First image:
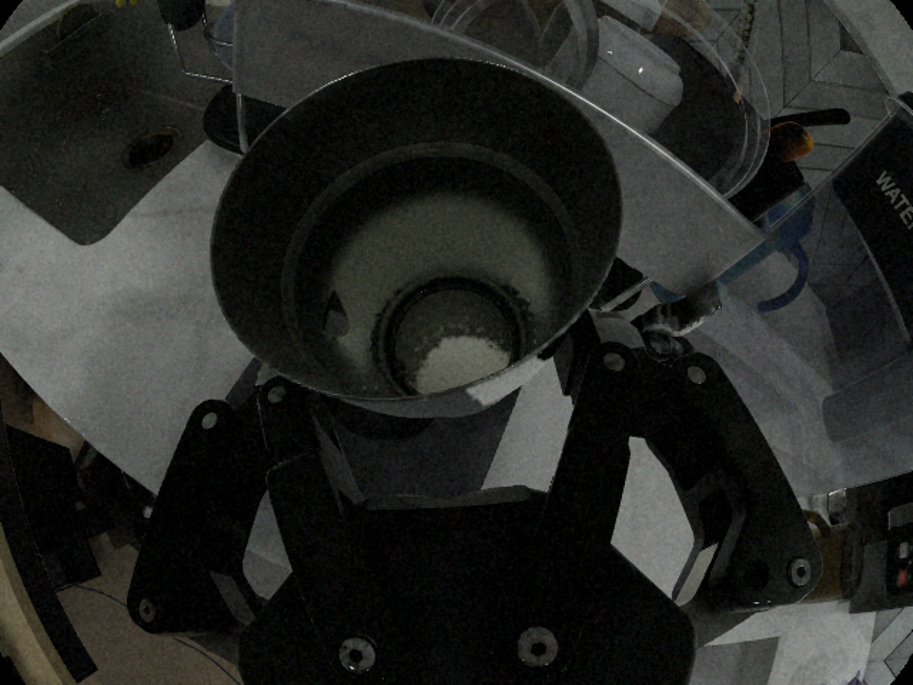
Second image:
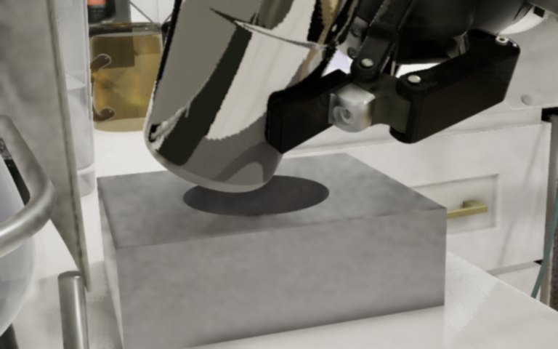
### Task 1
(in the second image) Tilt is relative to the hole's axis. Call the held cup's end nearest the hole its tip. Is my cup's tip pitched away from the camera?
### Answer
Yes.

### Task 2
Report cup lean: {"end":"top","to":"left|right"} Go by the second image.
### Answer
{"end":"top","to":"right"}

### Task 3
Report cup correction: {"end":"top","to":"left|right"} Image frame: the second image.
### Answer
{"end":"top","to":"left"}

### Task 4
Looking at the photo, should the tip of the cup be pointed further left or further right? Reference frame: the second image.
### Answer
It should be pointed further right.

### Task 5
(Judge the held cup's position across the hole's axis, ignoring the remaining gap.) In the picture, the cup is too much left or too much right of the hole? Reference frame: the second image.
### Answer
Too much left

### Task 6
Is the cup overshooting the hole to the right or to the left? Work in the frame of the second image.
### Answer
left

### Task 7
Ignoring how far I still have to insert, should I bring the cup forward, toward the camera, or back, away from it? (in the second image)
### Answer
I should bring it forward.
